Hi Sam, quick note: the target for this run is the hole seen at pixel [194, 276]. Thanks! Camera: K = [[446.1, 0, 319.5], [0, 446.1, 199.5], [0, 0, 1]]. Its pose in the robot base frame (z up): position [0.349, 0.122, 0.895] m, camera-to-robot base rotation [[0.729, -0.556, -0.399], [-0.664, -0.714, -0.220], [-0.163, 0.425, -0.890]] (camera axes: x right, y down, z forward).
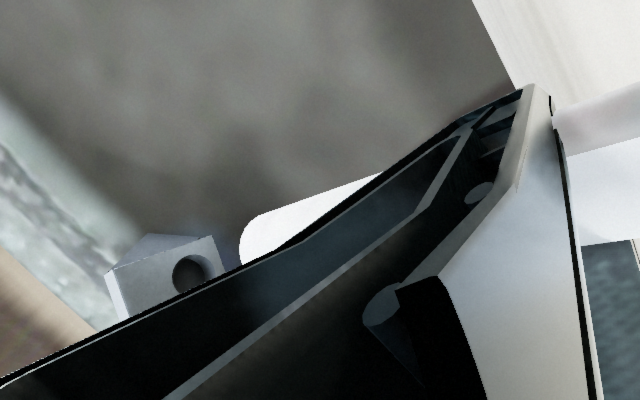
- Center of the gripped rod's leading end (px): (275, 249)
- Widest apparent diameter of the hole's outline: 45 px
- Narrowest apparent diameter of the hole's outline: 43 px
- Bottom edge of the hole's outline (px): (192, 298)
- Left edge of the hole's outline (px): (172, 275)
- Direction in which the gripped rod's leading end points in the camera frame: [-0.48, 0.19, 0.86]
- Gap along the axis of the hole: 147.6 mm
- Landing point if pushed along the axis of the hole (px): (164, 284)
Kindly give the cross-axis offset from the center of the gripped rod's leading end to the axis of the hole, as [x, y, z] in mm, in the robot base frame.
[8.3, -9.5, -12.4]
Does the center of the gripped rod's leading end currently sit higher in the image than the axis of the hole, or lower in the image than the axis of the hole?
Lower
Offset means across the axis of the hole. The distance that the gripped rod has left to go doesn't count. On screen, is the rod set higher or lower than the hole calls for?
lower
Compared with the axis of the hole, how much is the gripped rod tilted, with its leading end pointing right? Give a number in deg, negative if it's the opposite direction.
3
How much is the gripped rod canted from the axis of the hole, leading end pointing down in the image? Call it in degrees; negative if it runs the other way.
-3
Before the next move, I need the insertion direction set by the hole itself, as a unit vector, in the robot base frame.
[-0.83, 0.00, -0.55]
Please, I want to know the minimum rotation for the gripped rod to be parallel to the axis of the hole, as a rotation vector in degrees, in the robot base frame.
[0, 4, 0]
